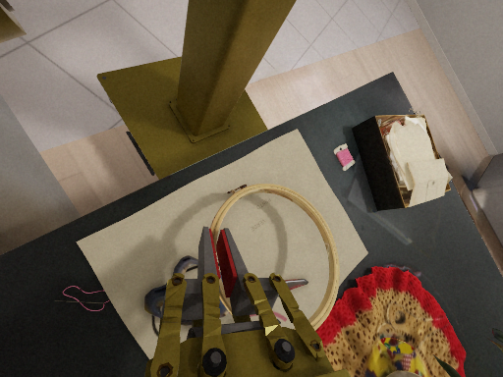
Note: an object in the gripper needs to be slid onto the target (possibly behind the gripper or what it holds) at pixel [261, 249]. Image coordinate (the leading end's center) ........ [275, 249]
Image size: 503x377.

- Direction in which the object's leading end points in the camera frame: [-0.41, 0.42, 0.81]

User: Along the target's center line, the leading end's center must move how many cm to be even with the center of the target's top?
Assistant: Hard to tell from this far: about 3.40 to 6.30 cm. A closer look would help.
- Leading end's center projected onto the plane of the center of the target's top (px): [255, 246]
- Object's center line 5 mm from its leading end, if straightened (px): [277, 249]

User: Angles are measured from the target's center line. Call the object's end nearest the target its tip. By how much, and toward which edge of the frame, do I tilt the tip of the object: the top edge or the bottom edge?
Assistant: 14.1° toward the top edge

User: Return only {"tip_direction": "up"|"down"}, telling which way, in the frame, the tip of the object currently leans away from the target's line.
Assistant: {"tip_direction": "down"}

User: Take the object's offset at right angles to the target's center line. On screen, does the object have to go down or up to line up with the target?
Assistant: Down

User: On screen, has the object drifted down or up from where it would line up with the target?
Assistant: Up

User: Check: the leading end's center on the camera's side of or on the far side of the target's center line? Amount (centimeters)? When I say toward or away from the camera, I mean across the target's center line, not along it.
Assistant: Camera's side, 0.97 cm

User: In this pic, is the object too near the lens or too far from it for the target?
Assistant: Too near
